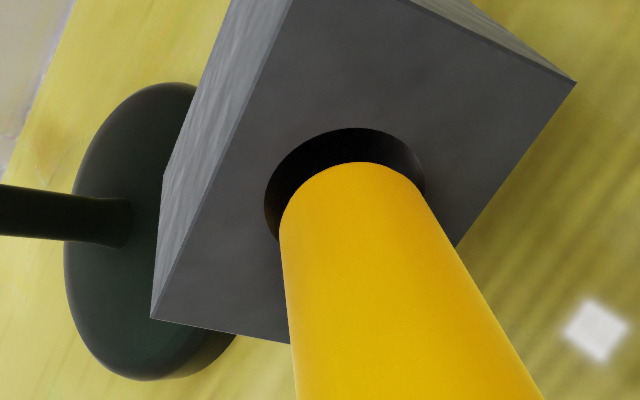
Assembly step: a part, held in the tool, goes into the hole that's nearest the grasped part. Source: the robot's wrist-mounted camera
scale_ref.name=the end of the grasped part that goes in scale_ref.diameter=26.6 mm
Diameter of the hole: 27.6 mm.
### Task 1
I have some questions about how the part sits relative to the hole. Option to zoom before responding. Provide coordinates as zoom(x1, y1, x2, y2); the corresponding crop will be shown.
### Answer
zoom(210, 20, 590, 400)
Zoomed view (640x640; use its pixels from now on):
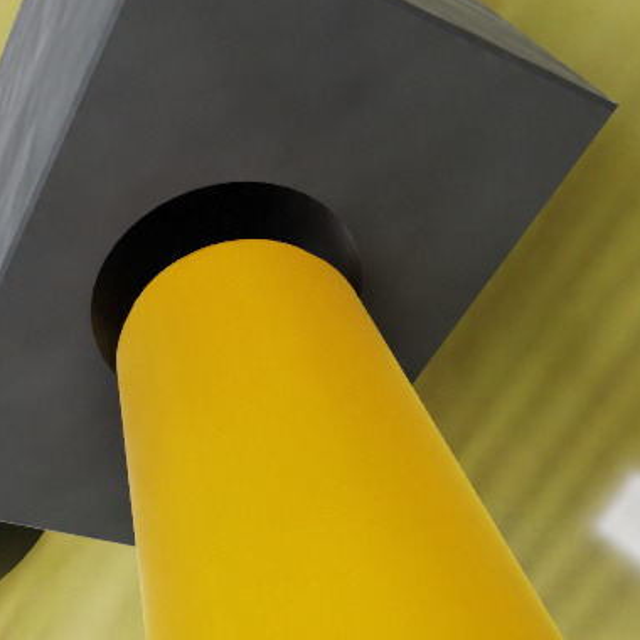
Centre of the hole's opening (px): [228, 304]
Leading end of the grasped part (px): [236, 334]
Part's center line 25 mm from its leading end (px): [298, 521]
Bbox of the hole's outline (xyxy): [90, 181, 361, 409]
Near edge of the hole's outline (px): [188, 191]
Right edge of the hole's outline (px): [359, 257]
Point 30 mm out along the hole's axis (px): [312, 535]
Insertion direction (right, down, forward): [-0.17, -0.57, 0.80]
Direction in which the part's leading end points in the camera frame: [-0.15, -0.56, 0.81]
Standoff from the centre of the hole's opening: 2 mm
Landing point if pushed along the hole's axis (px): [232, 324]
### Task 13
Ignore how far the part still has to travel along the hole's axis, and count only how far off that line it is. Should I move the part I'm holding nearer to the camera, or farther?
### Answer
I should move it nearer.
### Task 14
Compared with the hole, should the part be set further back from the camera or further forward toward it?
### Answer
Further forward
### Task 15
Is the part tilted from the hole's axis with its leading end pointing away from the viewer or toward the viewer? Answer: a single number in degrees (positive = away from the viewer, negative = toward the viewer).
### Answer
+1
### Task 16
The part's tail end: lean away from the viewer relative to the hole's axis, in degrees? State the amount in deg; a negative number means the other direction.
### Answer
-1
